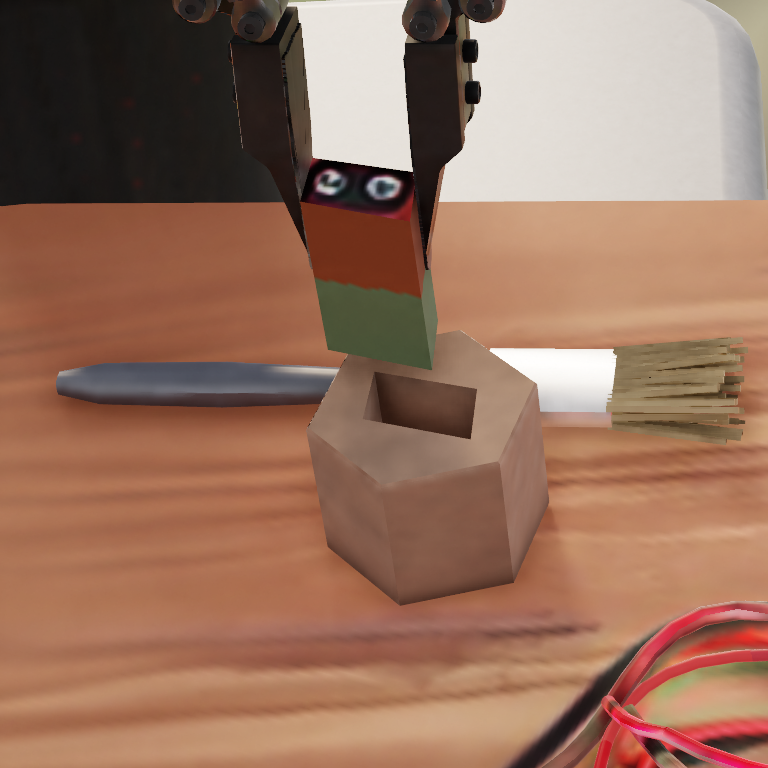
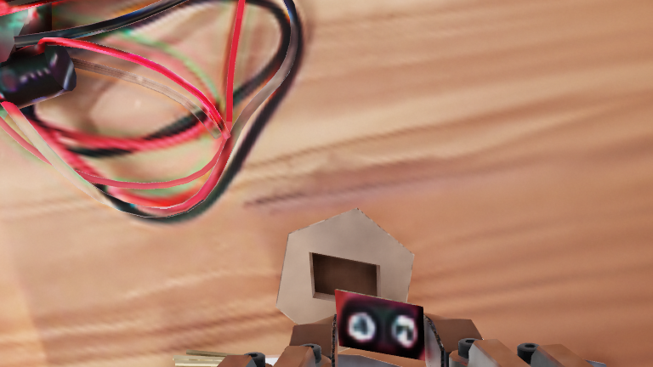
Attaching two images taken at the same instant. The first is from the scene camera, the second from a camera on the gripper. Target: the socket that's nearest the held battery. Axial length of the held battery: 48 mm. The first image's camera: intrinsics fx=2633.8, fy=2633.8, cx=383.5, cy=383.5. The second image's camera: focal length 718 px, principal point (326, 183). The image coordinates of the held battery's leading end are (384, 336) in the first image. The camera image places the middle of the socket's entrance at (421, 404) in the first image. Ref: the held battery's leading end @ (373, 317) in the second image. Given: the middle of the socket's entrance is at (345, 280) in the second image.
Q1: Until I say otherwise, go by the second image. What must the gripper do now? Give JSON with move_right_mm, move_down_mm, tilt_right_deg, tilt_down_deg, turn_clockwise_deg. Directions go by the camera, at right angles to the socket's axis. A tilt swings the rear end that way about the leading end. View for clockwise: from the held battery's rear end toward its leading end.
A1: {"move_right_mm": -10.2, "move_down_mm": -12.6, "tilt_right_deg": 1, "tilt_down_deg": 4, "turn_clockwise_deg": 0}
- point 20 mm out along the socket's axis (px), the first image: (412, 341)
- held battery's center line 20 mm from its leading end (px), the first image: (374, 276)
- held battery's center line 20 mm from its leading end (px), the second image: (376, 320)
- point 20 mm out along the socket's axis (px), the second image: (345, 284)
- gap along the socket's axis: 9.8 mm
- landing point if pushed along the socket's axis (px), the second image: (372, 314)
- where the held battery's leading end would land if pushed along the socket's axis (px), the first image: (389, 366)

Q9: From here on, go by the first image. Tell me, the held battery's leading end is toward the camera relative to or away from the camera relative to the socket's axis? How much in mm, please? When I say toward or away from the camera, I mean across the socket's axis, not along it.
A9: 15.0 mm away

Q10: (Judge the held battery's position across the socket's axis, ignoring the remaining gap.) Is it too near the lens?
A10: No
